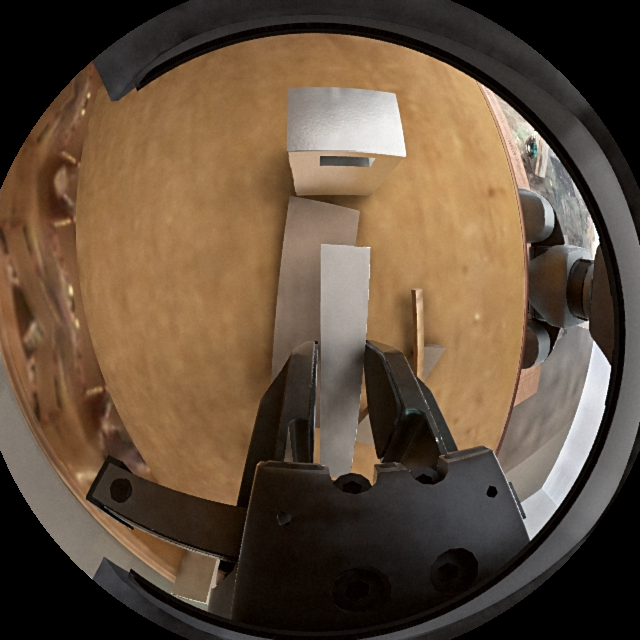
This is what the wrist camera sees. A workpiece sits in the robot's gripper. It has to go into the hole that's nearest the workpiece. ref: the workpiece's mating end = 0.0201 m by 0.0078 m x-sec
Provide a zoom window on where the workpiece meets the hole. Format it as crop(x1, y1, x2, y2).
crop(160, 80, 510, 430)
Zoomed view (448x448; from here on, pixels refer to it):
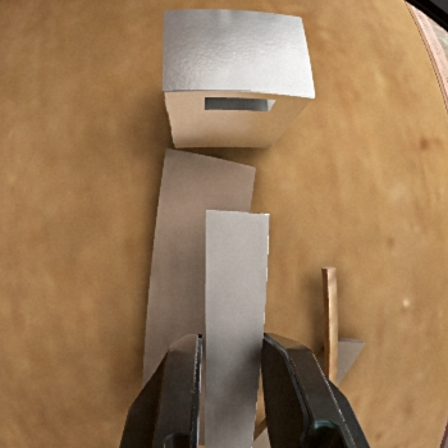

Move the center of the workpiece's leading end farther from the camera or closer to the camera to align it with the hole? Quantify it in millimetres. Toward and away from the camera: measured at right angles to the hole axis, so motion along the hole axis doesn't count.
Closer, 4 mm

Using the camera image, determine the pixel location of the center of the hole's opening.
(238, 104)

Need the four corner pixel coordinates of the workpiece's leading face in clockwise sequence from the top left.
(205, 210), (269, 212), (268, 214), (209, 212)

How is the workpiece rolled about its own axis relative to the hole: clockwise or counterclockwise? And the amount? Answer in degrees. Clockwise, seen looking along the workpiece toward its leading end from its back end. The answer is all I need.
Counterclockwise, 11°

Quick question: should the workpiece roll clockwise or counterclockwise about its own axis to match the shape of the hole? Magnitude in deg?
Clockwise, 11°

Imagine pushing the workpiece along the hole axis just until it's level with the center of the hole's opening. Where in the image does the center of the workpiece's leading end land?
(233, 109)

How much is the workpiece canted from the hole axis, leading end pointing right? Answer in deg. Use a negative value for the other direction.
3

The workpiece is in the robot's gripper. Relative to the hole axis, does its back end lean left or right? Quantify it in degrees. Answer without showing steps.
Left, 3°

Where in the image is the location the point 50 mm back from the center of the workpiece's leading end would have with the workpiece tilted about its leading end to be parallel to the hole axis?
(239, 357)

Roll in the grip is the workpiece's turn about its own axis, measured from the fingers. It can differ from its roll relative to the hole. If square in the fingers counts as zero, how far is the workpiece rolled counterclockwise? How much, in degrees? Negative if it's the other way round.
8

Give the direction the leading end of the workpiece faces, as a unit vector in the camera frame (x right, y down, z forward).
[0.02, -0.97, -0.23]

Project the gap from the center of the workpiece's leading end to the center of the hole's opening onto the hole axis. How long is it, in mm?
36 mm

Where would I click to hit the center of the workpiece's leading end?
(238, 211)

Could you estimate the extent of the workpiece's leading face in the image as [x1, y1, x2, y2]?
[205, 210, 269, 214]

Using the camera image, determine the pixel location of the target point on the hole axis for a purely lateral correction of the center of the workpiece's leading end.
(243, 210)

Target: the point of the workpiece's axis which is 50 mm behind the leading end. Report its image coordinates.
(231, 357)
